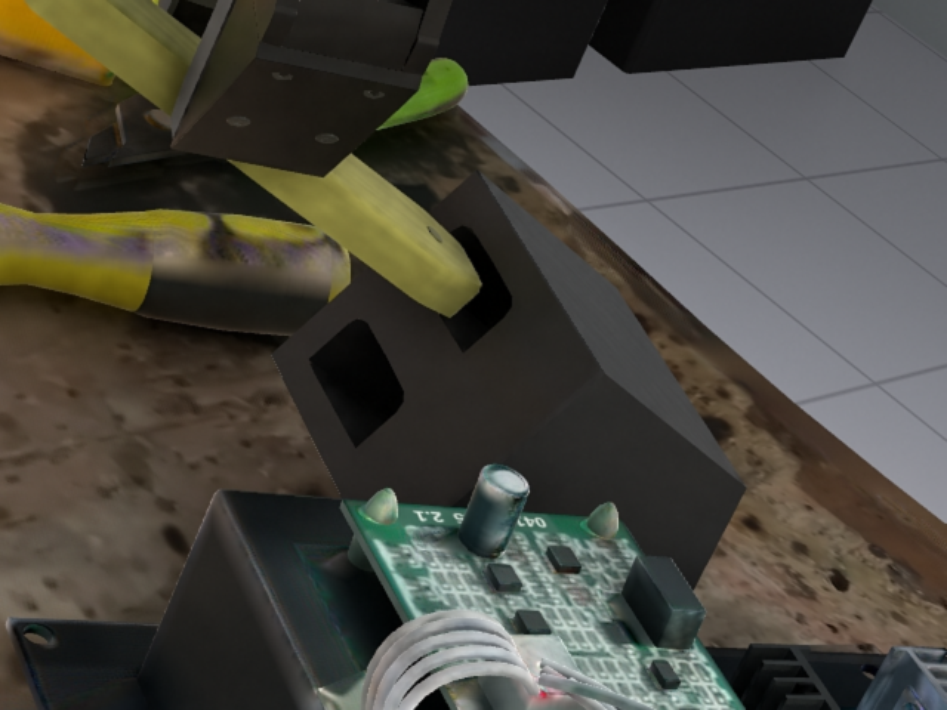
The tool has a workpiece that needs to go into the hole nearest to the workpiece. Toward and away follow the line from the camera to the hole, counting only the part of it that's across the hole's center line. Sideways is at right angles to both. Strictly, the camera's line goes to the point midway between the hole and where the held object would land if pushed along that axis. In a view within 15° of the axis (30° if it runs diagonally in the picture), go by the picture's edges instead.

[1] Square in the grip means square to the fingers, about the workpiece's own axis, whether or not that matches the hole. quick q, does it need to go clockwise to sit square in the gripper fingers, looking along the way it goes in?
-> yes
